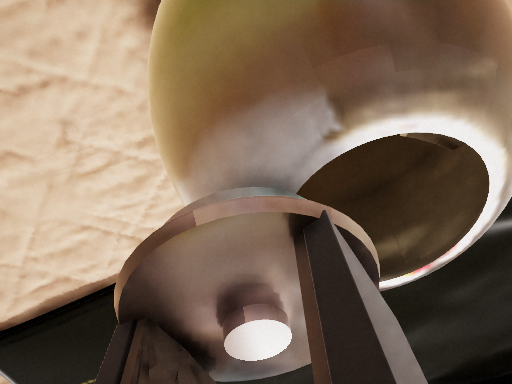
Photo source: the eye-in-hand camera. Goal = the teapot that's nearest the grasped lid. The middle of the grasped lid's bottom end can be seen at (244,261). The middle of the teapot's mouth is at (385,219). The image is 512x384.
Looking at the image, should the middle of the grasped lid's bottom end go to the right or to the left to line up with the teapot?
Right

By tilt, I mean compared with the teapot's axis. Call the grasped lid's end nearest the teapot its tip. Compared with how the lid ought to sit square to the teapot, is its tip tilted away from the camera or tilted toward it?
Away from the camera

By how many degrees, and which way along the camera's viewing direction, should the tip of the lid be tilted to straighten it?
3° toward the camera

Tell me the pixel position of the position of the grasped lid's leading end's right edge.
(334,231)

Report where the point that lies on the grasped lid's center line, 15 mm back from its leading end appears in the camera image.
(256,328)

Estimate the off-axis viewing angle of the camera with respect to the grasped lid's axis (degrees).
48 degrees

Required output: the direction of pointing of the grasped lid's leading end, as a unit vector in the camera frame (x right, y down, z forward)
[-0.15, -0.63, 0.76]

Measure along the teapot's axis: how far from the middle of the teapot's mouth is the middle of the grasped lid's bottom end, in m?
0.001 m

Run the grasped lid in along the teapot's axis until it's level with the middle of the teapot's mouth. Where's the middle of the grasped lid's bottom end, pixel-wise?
(243,256)
